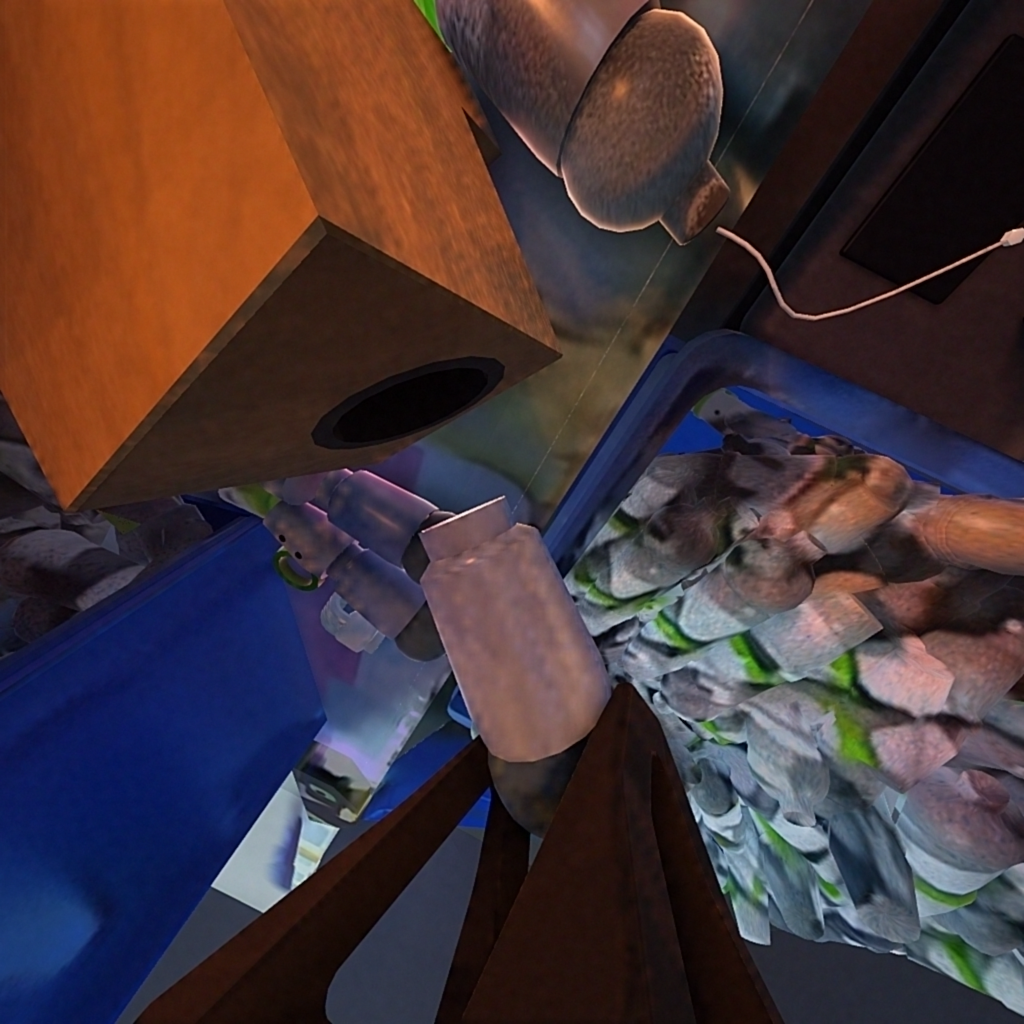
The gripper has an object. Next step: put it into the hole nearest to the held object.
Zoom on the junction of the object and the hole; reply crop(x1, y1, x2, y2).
crop(140, 350, 720, 930)
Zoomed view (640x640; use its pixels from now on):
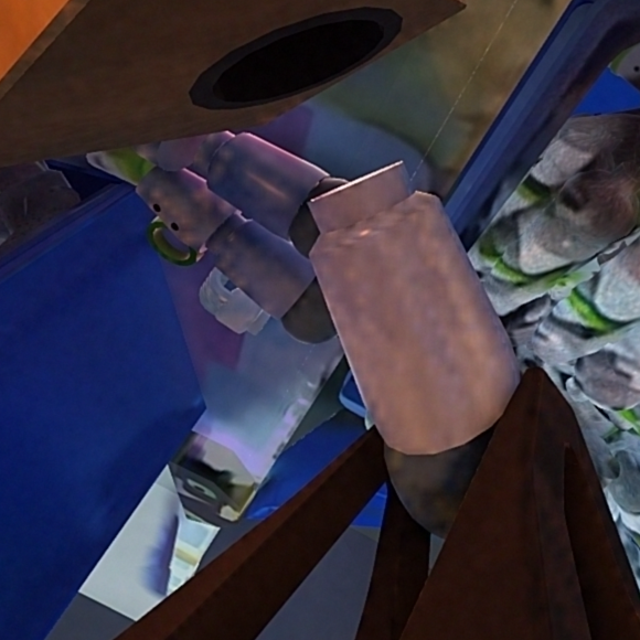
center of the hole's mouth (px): [303, 65]
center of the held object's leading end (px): [355, 181]
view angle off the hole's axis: 74°
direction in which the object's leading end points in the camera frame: [-0.39, -0.92, -0.07]
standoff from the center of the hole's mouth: 25 mm
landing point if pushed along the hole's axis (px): [307, 73]
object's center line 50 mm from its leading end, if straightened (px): [447, 387]
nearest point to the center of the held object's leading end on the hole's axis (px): [355, 182]
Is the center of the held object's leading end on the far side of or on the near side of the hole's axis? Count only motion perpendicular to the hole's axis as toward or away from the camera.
far side
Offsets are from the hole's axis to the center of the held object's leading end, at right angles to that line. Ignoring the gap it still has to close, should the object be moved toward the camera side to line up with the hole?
Yes
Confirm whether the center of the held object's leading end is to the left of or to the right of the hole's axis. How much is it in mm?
0 mm
